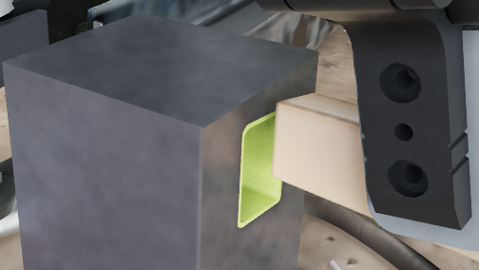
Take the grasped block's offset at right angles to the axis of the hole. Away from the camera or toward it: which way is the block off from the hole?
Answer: toward

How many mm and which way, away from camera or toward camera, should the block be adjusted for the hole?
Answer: 5.5 mm away from the camera.

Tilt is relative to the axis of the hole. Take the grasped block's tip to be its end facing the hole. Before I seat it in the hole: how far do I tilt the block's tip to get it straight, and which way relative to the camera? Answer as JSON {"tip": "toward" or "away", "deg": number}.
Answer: {"tip": "toward", "deg": 5}

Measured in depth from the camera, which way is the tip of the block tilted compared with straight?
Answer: Away from the camera

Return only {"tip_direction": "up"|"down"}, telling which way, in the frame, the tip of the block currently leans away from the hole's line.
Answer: {"tip_direction": "up"}

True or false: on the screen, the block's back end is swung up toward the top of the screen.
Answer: False

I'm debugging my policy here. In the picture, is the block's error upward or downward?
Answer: Upward

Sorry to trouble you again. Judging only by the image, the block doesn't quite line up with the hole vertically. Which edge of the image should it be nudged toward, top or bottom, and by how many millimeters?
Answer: Bottom, 9.1 mm
